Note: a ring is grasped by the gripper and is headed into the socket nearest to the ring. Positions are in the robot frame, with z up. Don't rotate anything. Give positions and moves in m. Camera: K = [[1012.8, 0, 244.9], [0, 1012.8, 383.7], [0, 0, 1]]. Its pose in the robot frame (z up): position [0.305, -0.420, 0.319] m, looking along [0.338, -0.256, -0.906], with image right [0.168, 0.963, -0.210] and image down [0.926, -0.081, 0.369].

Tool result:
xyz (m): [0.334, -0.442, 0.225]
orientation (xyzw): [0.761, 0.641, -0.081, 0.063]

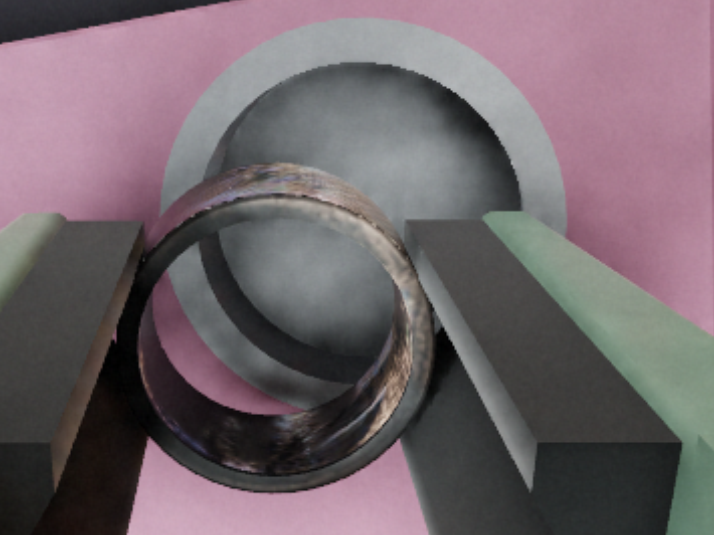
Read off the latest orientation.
[0.761, 0.641, -0.081, 0.063]
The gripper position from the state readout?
[0.334, -0.442, 0.225]
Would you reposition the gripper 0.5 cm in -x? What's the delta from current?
[-0.005, 0.000, 0.000]
